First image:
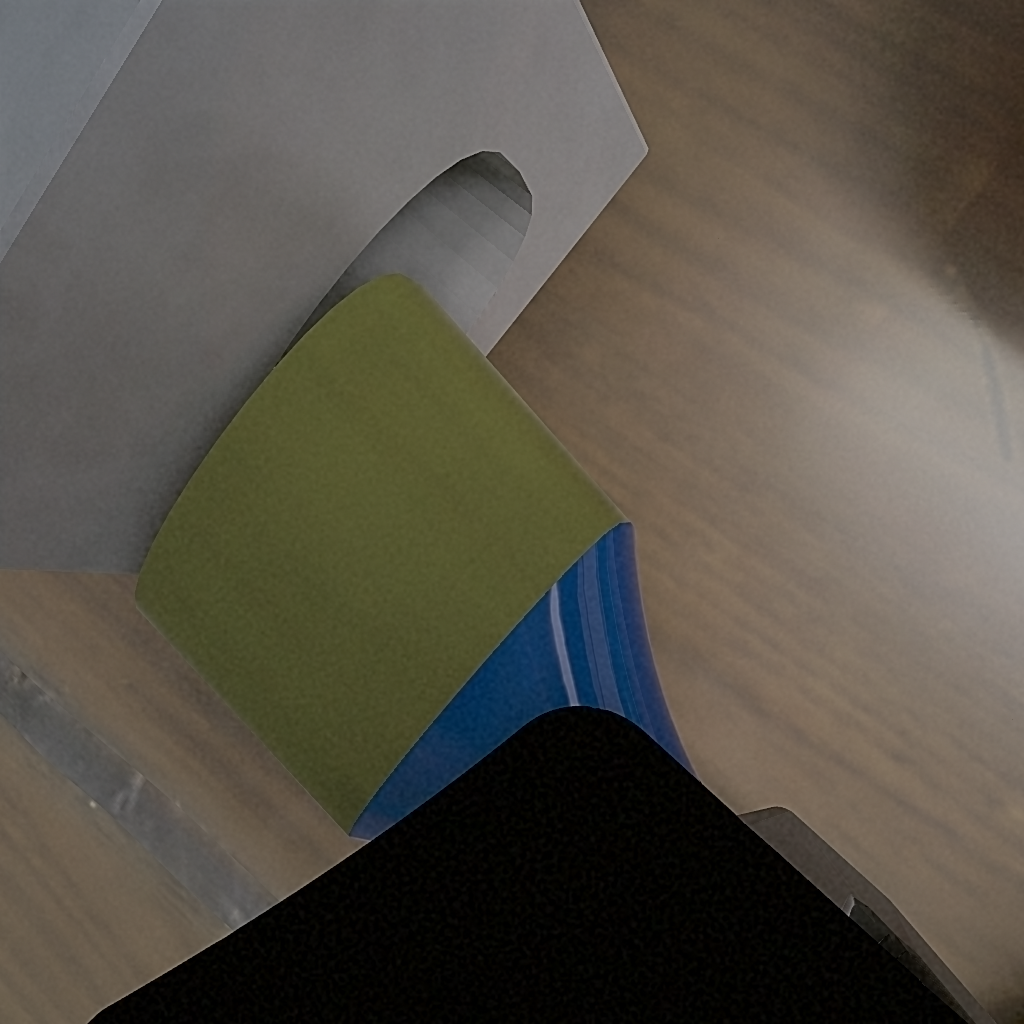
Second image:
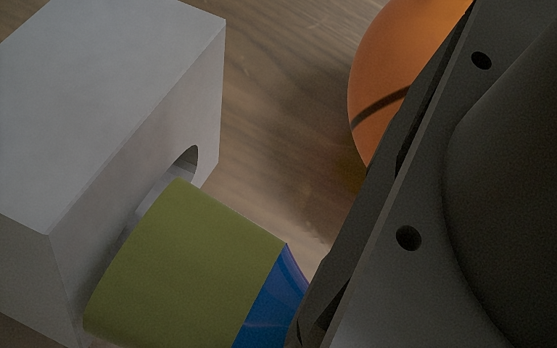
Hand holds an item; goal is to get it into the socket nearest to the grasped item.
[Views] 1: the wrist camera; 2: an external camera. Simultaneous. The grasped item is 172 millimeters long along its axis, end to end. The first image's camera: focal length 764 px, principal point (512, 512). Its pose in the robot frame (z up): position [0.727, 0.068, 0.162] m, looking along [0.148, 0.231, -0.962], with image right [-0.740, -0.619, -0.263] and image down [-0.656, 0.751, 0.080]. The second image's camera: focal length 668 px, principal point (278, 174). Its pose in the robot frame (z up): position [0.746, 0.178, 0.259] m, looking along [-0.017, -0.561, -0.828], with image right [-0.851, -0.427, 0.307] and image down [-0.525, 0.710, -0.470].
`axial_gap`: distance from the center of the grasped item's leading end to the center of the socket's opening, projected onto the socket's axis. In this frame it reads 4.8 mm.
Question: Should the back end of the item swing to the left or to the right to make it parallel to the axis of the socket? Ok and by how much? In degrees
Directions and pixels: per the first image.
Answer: left, 2 degrees

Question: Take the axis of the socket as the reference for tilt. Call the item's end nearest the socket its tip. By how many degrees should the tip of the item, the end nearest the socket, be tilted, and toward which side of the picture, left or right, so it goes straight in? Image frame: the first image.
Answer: 2° to the right

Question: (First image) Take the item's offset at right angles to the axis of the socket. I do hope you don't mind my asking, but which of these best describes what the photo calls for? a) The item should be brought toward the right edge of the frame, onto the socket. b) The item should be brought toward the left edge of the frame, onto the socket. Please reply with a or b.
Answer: a

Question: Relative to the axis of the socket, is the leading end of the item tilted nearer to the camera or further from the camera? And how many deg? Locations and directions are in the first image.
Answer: nearer, 3 degrees

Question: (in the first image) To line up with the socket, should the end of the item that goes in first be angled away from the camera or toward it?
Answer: away

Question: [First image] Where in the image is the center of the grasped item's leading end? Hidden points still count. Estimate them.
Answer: (292, 459)

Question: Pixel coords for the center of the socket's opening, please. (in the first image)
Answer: (384, 343)

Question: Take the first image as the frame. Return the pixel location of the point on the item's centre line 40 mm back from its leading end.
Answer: (513, 686)

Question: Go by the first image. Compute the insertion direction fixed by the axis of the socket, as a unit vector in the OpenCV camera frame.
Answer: [-0.65, -0.66, 0.38]

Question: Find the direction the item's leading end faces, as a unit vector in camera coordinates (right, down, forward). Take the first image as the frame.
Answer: [-0.69, -0.64, 0.33]

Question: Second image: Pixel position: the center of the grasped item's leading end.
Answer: (136, 250)

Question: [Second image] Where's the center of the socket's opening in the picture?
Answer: (155, 212)

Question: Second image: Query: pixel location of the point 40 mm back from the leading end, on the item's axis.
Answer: (260, 310)

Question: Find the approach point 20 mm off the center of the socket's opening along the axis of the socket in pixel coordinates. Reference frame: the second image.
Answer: (211, 238)

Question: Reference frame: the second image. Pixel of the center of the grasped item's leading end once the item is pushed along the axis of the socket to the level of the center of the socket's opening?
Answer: (122, 243)

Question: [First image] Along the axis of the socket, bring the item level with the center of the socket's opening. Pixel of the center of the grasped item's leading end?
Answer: (272, 435)
